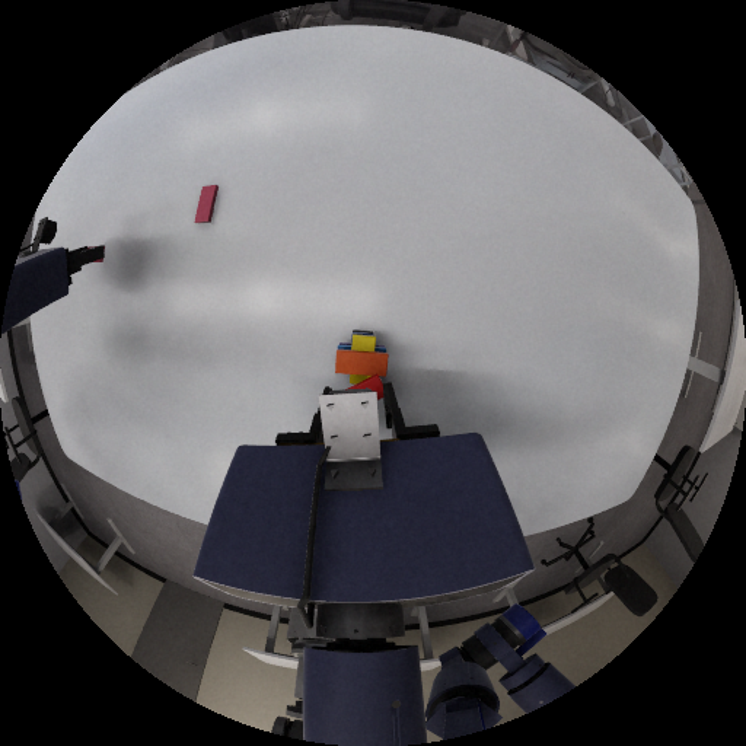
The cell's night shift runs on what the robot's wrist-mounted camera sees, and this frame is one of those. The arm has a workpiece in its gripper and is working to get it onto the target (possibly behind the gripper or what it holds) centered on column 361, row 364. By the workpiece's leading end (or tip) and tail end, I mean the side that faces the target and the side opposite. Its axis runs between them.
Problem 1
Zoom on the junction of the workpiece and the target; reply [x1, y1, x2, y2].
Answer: [290, 320, 440, 470]
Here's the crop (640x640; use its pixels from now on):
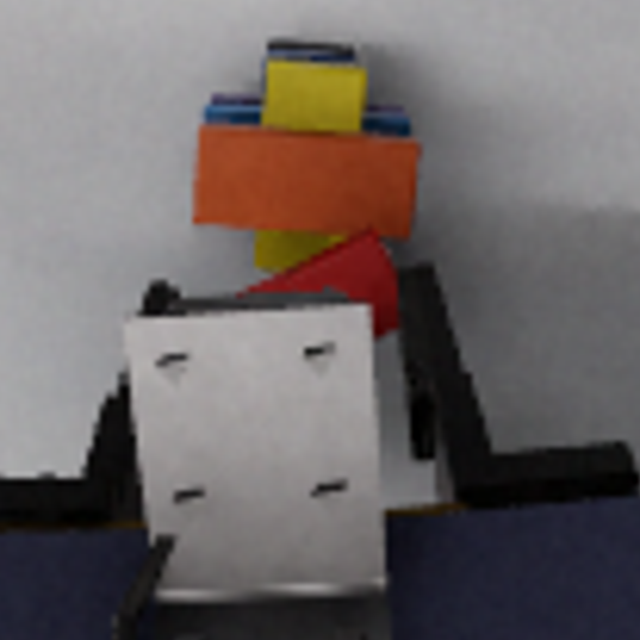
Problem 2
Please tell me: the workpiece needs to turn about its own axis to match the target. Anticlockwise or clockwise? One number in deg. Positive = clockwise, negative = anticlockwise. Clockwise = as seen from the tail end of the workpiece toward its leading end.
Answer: 32
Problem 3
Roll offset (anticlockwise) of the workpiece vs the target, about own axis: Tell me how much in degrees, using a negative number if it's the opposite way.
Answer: 32
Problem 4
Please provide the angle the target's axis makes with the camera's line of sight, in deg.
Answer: 16°
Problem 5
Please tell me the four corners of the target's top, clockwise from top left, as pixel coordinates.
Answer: (195,127), (422,143), (412,242), (191,226)
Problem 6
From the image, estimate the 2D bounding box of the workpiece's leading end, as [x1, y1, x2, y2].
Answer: [182, 223, 418, 399]
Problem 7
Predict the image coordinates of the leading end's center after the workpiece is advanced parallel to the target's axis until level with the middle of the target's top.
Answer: (300,310)
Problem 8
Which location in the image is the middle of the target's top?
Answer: (305,185)
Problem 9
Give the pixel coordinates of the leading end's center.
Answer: (300,313)
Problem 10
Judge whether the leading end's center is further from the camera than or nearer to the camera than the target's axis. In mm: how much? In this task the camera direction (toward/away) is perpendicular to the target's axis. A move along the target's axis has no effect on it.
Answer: further, 26.1 mm
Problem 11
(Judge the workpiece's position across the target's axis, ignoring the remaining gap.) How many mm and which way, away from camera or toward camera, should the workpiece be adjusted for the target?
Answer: 26.1 mm toward the camera.
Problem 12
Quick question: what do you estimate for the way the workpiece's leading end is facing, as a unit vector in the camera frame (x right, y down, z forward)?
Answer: [-0.02, -0.27, 0.96]
